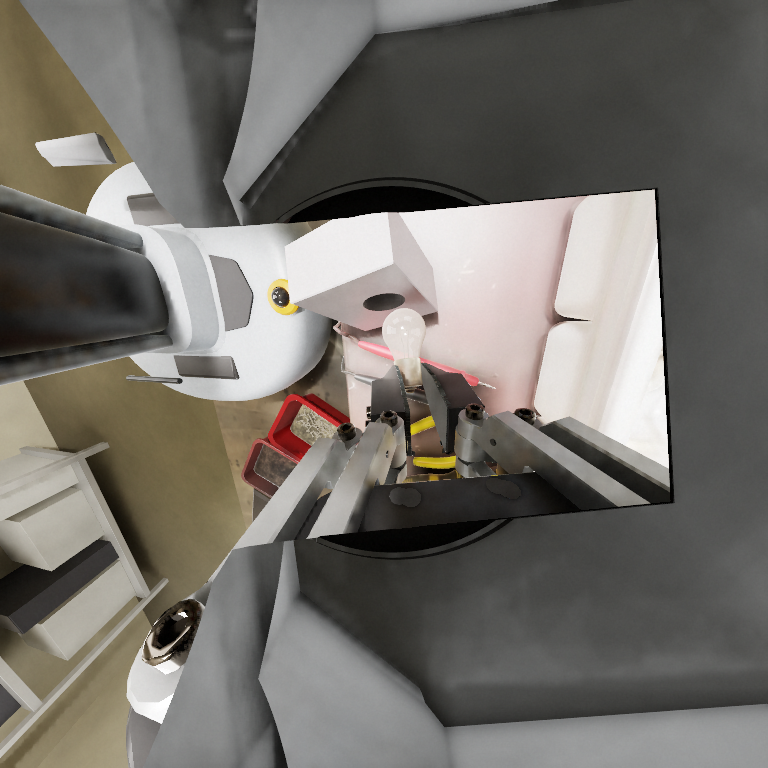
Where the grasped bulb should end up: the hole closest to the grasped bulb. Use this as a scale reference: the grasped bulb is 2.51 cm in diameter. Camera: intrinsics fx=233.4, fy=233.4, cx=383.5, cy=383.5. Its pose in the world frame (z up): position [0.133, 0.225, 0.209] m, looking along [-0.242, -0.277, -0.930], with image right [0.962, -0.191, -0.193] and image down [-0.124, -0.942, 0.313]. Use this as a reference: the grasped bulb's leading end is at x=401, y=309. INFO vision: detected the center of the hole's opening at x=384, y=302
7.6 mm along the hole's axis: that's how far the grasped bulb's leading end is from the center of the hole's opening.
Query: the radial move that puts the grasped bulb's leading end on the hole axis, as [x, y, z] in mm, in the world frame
[-10.5, -1.1, -3.2]
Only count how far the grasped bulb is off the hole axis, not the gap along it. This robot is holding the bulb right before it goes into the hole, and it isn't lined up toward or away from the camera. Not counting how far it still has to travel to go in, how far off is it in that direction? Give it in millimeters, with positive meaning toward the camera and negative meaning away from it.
+5.1 mm
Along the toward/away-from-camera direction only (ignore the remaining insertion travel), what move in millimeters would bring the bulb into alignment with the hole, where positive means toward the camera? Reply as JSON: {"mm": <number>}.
{"mm": -5.1}
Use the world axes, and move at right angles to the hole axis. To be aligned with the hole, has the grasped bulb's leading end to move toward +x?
no
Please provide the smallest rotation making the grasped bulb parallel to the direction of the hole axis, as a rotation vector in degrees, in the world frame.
[0, 0, 1]
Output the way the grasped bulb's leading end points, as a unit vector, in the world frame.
[0.02, 0.94, -0.33]
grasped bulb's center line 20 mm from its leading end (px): x=405, y=343
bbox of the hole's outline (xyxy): [362, 293, 405, 310]
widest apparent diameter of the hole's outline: 43 px
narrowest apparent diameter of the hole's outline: 17 px
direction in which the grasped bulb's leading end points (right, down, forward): [-0.10, -0.99, 0.04]
